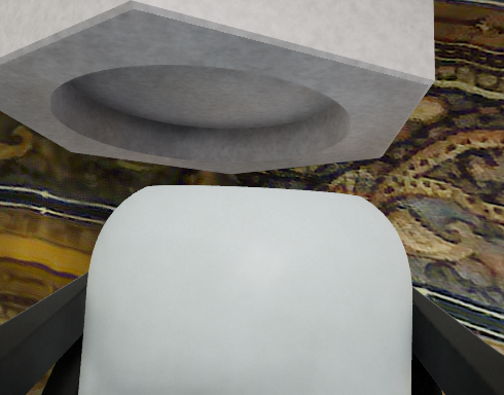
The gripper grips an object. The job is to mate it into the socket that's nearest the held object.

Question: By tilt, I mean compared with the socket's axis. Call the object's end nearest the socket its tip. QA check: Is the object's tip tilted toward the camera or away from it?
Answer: The tip is tilted 7° toward the camera.
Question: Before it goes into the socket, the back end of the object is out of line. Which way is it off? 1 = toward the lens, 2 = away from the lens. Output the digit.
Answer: 2
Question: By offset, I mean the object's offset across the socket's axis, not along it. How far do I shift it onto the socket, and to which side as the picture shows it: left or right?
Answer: 11.8 mm to the left
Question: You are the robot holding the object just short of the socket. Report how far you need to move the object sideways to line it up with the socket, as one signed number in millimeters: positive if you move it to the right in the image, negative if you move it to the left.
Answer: -11.8 mm
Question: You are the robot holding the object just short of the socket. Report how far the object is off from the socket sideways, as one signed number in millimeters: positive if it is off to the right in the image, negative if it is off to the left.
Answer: +11.8 mm
